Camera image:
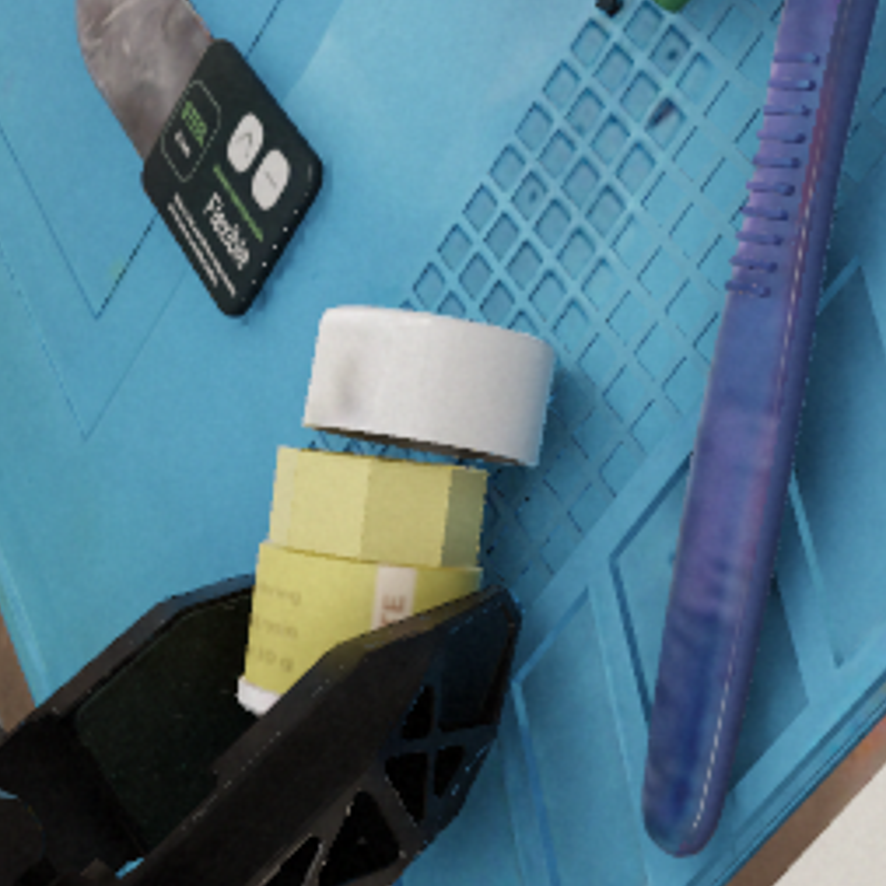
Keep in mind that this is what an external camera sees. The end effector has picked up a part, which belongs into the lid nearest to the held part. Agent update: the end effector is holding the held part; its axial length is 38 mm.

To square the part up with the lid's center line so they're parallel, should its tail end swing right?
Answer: no

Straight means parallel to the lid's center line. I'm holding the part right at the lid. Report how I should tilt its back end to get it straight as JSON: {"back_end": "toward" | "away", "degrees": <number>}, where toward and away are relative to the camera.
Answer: {"back_end": "toward", "degrees": 3.5}

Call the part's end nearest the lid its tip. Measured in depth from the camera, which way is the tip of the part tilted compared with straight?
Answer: Toward the camera

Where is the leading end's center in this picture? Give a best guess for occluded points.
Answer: x=382, y=458

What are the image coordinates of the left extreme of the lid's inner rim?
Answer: x=311, y=427

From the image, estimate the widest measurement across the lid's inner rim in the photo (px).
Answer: 219 px

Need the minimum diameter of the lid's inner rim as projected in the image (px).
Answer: 11 px

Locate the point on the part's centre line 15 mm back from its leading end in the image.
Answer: x=370, y=560

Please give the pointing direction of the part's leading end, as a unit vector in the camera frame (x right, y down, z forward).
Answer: [0.12, -0.99, -0.03]

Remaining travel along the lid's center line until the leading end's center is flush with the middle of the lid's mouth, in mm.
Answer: 2.8 mm

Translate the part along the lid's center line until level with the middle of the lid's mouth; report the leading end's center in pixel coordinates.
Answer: x=385, y=439
